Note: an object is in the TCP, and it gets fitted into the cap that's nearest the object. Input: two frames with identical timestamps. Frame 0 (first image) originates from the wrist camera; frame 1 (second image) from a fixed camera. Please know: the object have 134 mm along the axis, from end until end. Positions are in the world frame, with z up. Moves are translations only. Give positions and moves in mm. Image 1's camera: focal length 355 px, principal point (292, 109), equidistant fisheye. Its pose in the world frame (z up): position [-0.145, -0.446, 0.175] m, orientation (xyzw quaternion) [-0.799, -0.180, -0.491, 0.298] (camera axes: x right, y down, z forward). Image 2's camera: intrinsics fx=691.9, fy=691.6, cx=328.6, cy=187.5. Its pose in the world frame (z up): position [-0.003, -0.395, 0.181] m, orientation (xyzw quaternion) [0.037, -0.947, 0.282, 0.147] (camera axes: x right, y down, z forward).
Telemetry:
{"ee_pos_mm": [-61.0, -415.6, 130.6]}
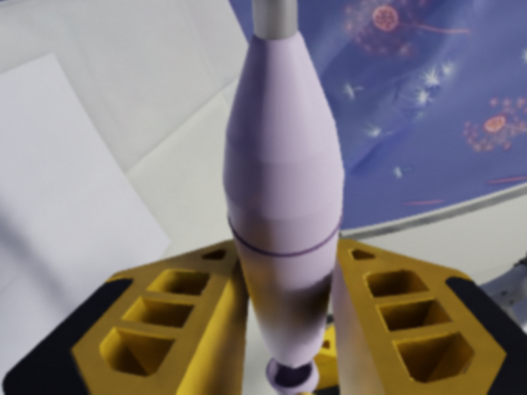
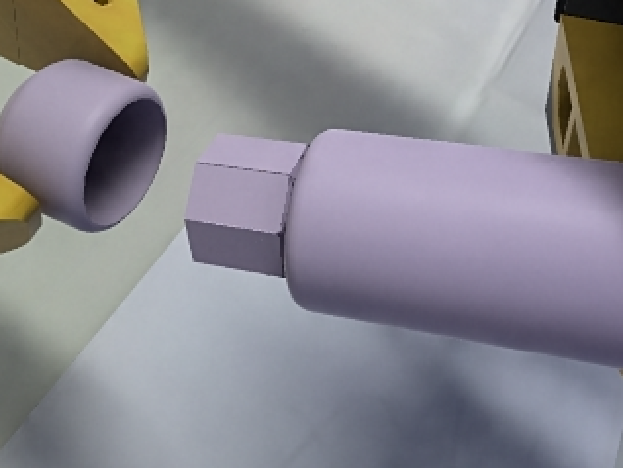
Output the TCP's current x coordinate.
-61.0 mm
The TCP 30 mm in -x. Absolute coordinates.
[-91.0, -415.6, 130.6]
